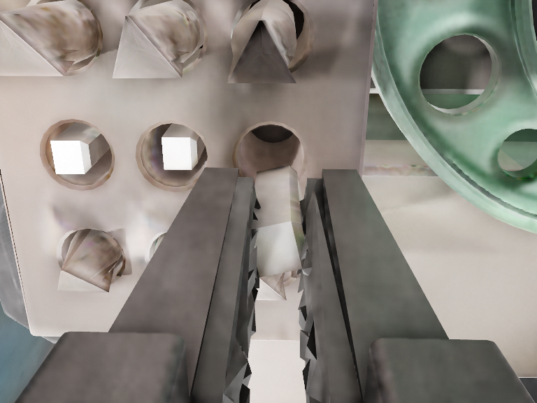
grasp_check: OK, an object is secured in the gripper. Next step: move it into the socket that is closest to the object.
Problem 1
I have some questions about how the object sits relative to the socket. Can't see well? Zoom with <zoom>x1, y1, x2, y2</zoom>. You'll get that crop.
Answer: <zoom>160, 70, 420, 330</zoom>
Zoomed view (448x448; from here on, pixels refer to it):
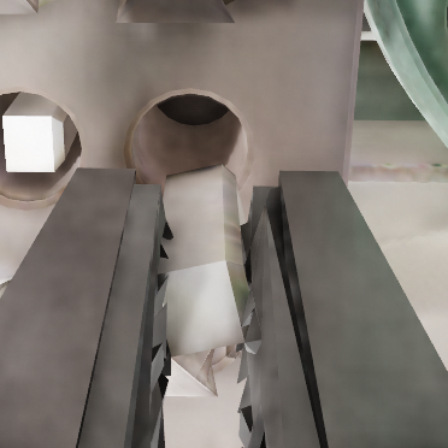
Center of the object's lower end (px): (206, 199)
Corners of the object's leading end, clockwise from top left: (166, 175), (232, 161), (246, 223), (182, 237)
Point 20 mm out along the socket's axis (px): (184, 230)
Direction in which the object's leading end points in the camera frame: [0.03, -0.33, 0.94]
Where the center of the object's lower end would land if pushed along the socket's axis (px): (207, 156)
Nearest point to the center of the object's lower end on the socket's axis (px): (186, 194)
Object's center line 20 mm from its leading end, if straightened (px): (205, 305)

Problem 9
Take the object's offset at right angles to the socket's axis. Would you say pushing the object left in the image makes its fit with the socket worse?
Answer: No

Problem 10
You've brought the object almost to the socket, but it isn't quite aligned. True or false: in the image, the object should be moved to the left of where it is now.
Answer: True

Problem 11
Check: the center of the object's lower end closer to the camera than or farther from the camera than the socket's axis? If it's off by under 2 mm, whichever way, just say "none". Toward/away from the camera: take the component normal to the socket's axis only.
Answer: none

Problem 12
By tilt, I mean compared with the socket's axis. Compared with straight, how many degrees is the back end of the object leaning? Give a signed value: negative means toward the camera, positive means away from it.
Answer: -4.0°

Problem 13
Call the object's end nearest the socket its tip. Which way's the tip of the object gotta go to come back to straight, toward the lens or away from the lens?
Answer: Toward

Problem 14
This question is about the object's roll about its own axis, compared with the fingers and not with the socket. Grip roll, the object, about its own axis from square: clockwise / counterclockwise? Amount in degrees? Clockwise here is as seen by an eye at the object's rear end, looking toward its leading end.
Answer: Counterclockwise, 13.6°
